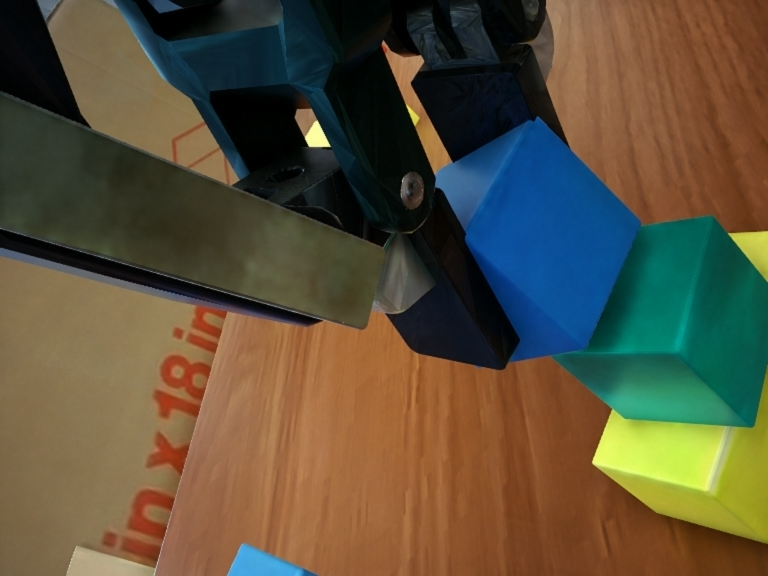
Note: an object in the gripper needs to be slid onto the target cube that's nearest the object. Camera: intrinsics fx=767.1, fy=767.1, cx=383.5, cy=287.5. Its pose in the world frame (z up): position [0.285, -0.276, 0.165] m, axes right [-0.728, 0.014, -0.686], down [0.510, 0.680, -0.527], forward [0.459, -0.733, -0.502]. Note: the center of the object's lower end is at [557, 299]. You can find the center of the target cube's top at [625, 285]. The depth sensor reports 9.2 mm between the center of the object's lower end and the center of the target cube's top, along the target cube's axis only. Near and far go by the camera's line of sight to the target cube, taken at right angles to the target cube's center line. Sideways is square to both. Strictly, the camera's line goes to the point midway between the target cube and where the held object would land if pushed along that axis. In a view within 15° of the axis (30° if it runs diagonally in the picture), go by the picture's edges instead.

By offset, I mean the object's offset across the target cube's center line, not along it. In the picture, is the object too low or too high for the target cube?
It's too low in the picture.
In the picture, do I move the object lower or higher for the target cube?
Move it higher in the picture.
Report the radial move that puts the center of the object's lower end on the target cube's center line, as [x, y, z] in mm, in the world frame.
[-10.0, -3.4, 0.0]
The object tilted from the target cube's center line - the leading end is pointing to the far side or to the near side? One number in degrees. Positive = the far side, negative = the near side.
-14
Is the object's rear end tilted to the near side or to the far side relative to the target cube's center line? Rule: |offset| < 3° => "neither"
Far side
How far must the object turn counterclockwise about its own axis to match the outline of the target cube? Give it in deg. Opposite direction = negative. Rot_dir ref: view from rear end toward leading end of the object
-1
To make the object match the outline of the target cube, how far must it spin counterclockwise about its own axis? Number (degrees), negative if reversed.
-1
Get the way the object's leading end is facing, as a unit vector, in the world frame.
[-0.09, 0.22, -0.97]
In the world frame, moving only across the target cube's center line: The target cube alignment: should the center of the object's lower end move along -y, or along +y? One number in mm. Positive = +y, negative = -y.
-3.4
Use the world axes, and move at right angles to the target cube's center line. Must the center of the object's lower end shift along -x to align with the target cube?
Yes
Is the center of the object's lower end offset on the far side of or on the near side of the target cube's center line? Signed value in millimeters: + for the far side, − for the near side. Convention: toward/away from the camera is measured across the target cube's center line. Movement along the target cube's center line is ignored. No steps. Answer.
0.3
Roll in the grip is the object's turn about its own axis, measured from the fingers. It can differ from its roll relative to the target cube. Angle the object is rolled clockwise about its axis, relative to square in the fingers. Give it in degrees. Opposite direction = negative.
-1
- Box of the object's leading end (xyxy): [477, 222, 644, 369]
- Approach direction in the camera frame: [0.69, 0.53, 0.50]
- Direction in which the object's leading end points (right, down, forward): [0.73, 0.62, 0.29]
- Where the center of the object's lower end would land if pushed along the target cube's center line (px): [584, 323]
